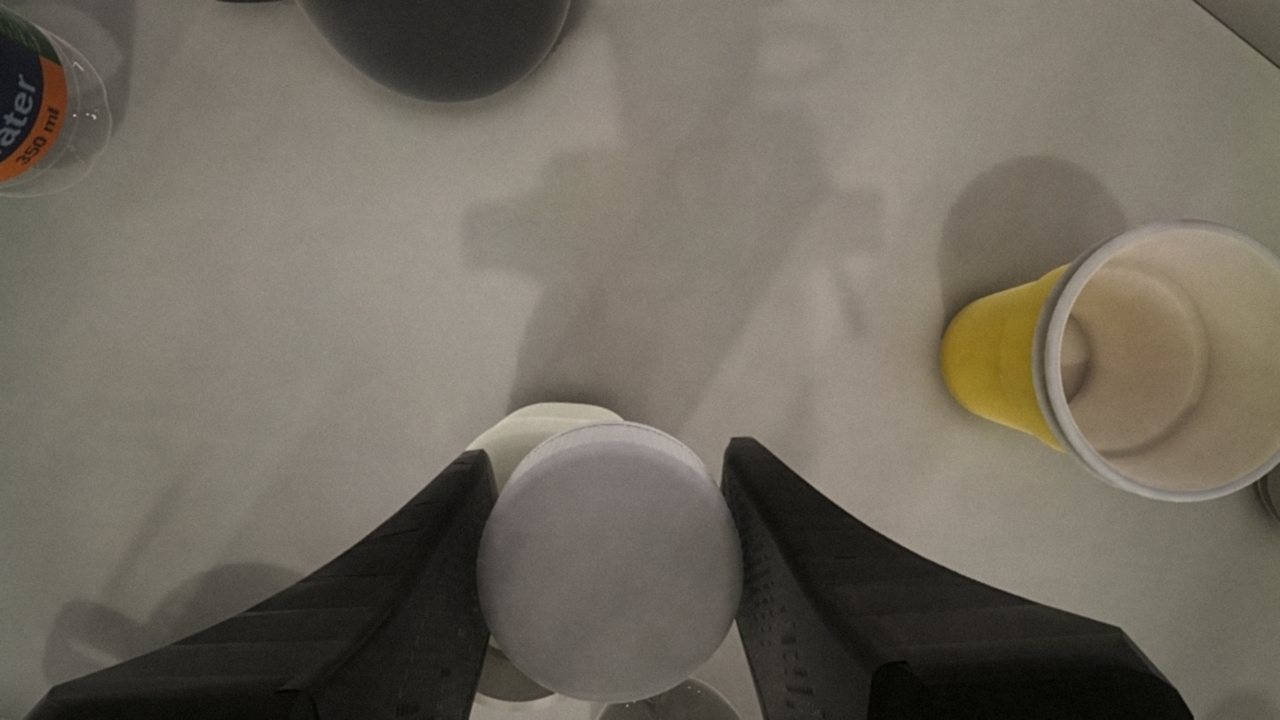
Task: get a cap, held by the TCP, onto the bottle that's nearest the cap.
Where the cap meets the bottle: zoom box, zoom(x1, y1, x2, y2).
zoom(240, 50, 910, 720)
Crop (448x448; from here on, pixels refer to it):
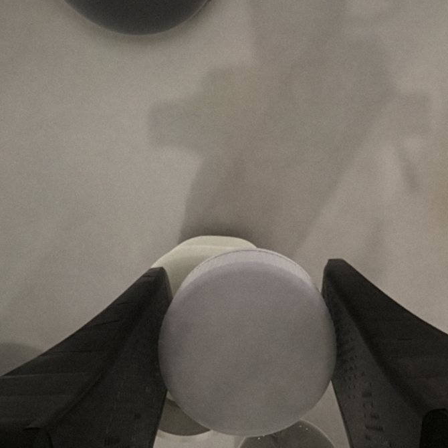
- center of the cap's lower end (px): (248, 325)
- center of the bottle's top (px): (186, 377)
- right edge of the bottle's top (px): (251, 388)
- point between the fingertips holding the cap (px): (247, 296)
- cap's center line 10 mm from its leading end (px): (248, 339)
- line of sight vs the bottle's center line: 21°
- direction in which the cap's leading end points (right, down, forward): [-0.03, -0.07, 1.00]
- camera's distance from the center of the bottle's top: 12.9 cm
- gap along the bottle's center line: 0.0041 m
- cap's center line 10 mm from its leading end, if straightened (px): (248, 337)
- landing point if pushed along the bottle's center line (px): (248, 321)
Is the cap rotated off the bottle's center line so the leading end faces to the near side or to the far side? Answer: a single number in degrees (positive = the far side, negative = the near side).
-4
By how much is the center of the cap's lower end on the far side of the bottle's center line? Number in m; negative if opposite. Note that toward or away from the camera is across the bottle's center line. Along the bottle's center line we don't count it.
-0.0168
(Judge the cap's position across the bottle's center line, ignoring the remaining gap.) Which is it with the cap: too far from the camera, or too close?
Too close to the camera, 16.8 mm.
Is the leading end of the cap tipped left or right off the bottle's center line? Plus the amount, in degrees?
0°
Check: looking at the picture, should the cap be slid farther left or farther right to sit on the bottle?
Farther left
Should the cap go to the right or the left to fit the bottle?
It should go to the left.
